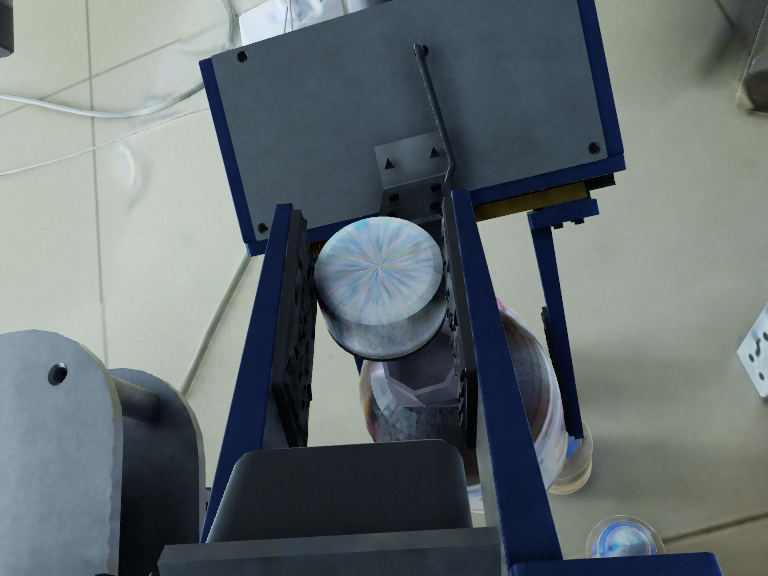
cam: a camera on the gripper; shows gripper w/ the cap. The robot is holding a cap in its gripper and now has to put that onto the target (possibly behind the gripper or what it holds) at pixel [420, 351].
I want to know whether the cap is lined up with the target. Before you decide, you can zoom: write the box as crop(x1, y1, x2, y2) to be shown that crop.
crop(260, 200, 510, 450)
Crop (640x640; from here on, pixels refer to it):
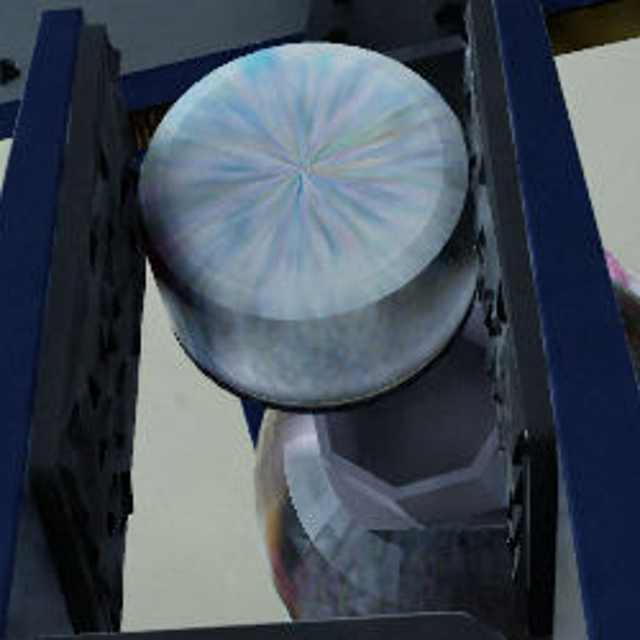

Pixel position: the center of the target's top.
[411, 388]

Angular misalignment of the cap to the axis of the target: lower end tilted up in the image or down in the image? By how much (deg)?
9° down

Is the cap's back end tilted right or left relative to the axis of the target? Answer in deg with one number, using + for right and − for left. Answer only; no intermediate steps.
+11

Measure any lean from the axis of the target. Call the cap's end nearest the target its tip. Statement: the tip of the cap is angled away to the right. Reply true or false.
false

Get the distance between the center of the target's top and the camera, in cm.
20.6 cm

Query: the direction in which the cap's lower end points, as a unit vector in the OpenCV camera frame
[0.10, 0.52, 0.85]

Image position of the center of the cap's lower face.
[320, 269]

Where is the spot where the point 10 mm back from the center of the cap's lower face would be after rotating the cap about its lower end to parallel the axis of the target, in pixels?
[290, 233]

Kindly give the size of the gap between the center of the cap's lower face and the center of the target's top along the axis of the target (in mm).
33.8

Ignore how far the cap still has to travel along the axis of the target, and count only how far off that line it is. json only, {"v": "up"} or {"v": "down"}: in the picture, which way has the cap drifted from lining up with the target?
{"v": "up"}

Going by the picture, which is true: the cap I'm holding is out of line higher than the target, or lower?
higher
